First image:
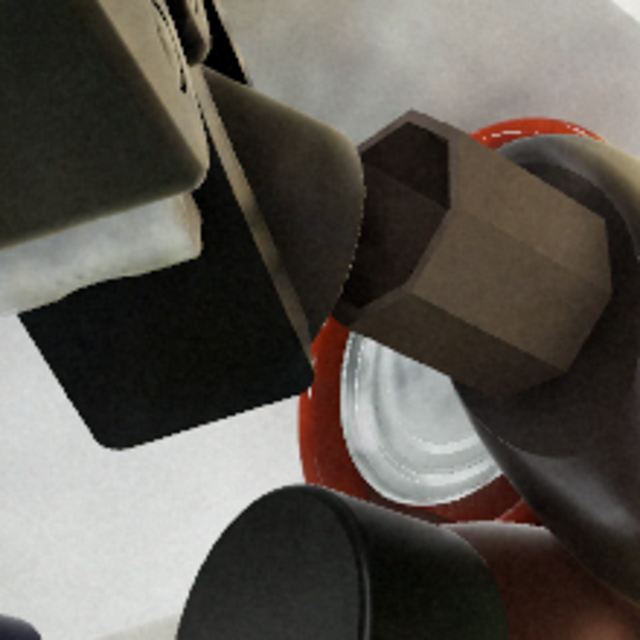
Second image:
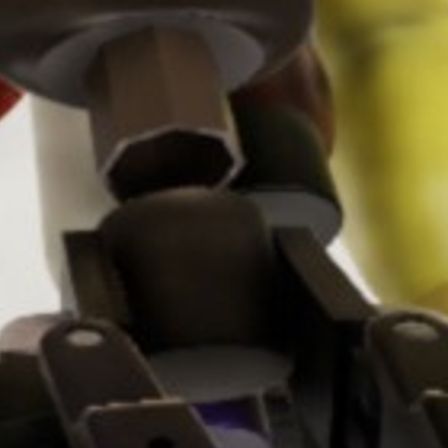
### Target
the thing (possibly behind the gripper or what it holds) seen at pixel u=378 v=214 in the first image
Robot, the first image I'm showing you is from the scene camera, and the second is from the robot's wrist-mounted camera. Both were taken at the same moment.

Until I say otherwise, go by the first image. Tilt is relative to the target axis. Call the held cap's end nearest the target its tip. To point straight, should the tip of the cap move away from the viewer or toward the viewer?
away
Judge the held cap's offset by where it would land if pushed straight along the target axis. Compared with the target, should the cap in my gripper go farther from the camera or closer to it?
It should go closer to the camera.
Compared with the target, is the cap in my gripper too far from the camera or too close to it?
It's too far from the camera.
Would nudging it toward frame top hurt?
No
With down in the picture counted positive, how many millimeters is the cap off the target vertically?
9.0 mm
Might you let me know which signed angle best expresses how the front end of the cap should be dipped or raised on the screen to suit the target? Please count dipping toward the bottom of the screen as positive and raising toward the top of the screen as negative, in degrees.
+4°
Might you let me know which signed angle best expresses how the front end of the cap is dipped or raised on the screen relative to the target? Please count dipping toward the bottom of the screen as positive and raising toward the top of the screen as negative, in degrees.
-4°
